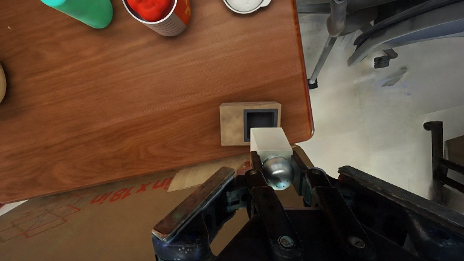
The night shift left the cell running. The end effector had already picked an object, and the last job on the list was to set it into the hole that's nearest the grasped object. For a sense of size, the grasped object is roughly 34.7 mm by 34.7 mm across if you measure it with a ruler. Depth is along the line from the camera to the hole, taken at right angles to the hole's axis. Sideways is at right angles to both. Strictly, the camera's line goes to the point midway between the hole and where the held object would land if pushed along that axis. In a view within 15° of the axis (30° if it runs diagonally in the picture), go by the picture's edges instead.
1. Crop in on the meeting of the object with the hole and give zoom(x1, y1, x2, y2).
zoom(210, 90, 310, 190)
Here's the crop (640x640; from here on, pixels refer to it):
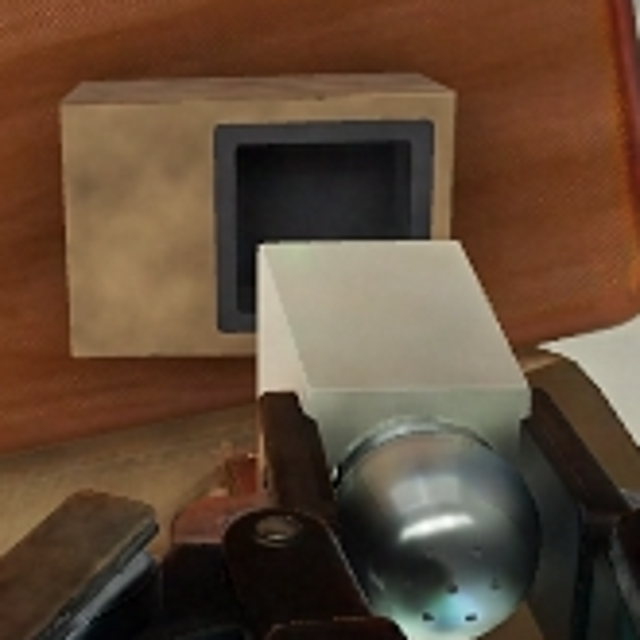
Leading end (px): (355, 333)
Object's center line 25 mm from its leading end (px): (377, 391)
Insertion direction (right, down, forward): [0.05, -0.24, 0.97]
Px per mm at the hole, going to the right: 5.0
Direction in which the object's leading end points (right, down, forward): [0.04, -0.30, 0.95]
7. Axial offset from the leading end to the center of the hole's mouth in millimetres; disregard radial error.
Can't tell exactly from nearly end-on: probably 21 to 46 mm. A look from the side would help.
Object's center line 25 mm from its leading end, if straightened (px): (376, 381)
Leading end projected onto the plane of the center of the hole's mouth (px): (334, 283)
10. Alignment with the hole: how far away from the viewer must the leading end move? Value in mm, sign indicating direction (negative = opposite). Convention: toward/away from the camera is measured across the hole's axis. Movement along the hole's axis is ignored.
-12
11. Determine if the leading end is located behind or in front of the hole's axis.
Behind
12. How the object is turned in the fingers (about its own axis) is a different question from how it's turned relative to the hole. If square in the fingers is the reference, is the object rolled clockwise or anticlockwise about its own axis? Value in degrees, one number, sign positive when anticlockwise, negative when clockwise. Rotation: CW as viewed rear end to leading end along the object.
-0.1
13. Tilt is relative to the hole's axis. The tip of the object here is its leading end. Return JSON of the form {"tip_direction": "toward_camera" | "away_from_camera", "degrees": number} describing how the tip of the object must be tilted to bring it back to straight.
{"tip_direction": "away_from_camera", "degrees": 3.7}
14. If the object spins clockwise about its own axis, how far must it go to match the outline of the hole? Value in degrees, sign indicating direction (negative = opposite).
-0.4
